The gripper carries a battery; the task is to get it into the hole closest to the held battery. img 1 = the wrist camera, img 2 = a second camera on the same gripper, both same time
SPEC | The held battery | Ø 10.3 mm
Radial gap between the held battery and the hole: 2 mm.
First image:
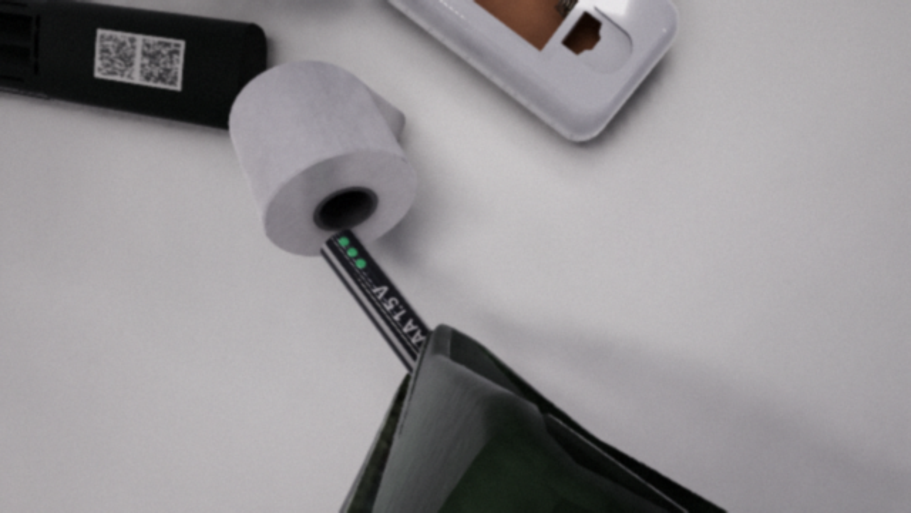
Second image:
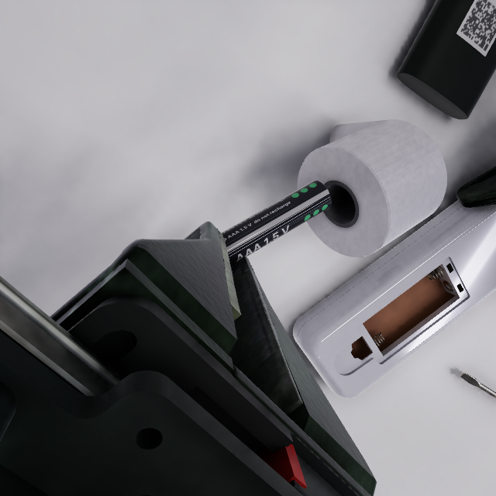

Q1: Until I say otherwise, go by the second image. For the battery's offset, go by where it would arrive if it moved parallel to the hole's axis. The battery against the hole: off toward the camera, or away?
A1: toward the camera
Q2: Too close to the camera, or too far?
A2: Too close.
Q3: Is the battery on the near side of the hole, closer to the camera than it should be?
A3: Yes
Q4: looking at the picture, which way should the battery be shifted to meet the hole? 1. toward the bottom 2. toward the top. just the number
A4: 1
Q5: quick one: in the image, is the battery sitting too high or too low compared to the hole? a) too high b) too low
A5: a
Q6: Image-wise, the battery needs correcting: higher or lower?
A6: Lower
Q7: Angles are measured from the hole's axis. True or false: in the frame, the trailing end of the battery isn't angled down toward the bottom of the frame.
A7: False
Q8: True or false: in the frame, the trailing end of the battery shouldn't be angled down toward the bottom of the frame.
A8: True
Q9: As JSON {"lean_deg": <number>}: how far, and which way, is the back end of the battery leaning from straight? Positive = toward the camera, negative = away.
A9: {"lean_deg": -15}
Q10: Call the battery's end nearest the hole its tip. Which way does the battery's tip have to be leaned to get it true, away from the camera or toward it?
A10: Away
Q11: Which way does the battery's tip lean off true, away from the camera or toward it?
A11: Toward
